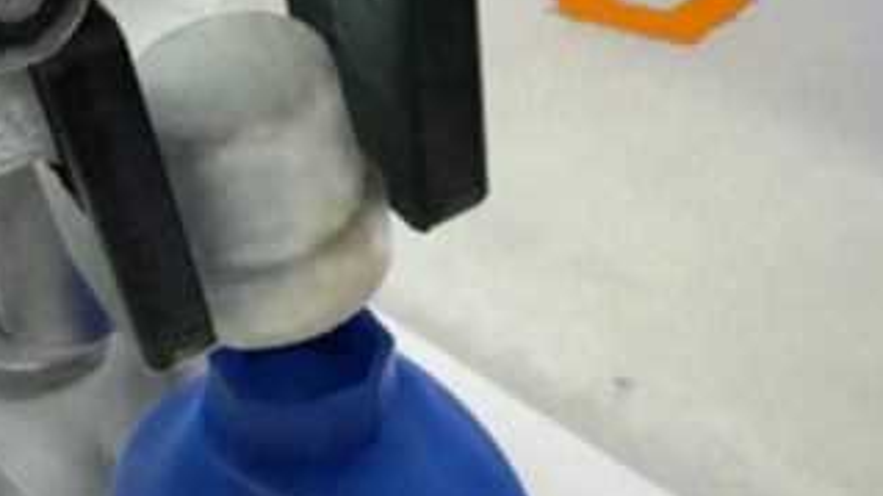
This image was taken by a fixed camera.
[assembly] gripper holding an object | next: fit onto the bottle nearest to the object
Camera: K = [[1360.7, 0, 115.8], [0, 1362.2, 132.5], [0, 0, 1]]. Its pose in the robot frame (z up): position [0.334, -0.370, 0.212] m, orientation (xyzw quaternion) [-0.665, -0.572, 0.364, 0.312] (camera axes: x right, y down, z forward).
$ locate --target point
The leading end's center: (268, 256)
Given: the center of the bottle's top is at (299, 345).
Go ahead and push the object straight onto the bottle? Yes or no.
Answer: No. Swing the object's back end 6° right and 6° away from the camera, pivoting on its leading end. Move the object 2.5 mm right and 2.1 mm away from the camera. Then guide it straight on.
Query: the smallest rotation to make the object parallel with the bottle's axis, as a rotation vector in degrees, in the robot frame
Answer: [-6, -5, 0]
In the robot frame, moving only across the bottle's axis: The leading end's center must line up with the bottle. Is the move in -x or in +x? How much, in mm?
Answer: -x, 1.8 mm
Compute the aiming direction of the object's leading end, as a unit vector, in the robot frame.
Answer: [-0.09, 0.11, -0.99]
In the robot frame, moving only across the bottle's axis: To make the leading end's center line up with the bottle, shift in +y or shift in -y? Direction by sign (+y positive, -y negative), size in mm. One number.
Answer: 2.7
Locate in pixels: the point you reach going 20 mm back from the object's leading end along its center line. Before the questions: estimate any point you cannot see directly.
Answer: (232, 100)
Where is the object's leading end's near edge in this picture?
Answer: (276, 351)
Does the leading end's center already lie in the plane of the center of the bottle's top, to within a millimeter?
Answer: no
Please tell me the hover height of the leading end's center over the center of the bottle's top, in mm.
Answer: 13.9 mm
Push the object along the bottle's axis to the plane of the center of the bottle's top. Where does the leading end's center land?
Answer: (277, 360)
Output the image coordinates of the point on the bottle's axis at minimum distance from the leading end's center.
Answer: (292, 241)
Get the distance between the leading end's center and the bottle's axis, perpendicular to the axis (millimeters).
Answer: 3.2 mm
